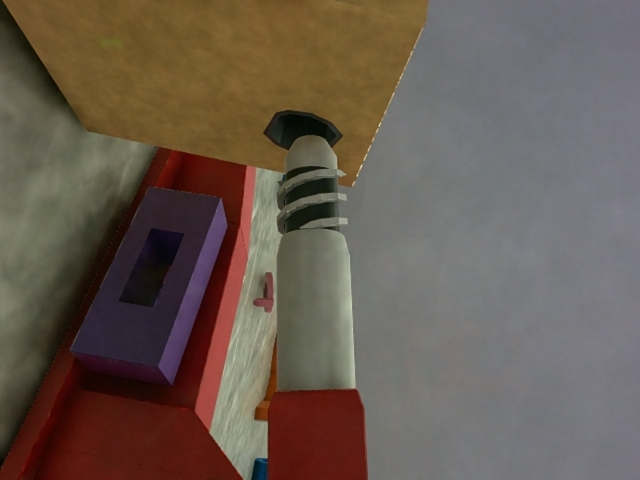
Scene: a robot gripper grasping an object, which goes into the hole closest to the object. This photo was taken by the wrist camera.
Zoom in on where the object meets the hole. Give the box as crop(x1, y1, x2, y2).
crop(120, 110, 480, 470)
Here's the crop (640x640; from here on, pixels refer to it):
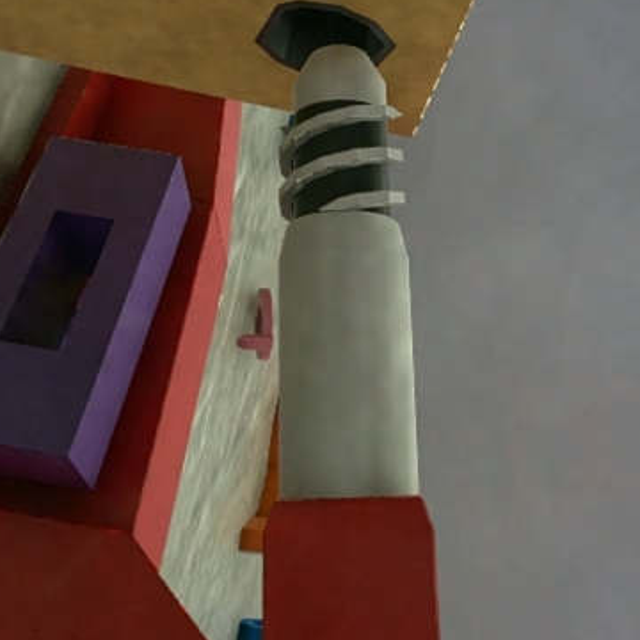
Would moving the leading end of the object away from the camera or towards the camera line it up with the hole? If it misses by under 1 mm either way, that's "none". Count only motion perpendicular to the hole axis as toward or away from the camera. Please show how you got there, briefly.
Leading end at (338,56), hole at (323,43)
Gap along the axis ≈ 4.3 mm
Pushed straight in, it lands at (344,25)
Its miss has a component of 22.3 px towards the camera
Scale that way ≈ 4.25 px/mm
Offset = 22.3 / 4.25 = 5.2 mm
So: away
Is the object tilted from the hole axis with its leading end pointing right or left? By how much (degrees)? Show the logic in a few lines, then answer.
Leading end at (338,56)
50 mm back along its center line: (348,496)
If it were straight, that would be at (249,488)
The difference has a component of 100.3 px right
At about 9.81 px/mm, that's 100.3 / 9.81 = 10.2 mm
Its tail end leans asin(10.2 / 50) = 12° that way, so its leading end points left
So: 12 deg left
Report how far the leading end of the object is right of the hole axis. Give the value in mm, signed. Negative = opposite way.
2.0
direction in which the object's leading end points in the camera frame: [-0.03, -0.96, 0.27]
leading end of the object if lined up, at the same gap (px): (317,73)
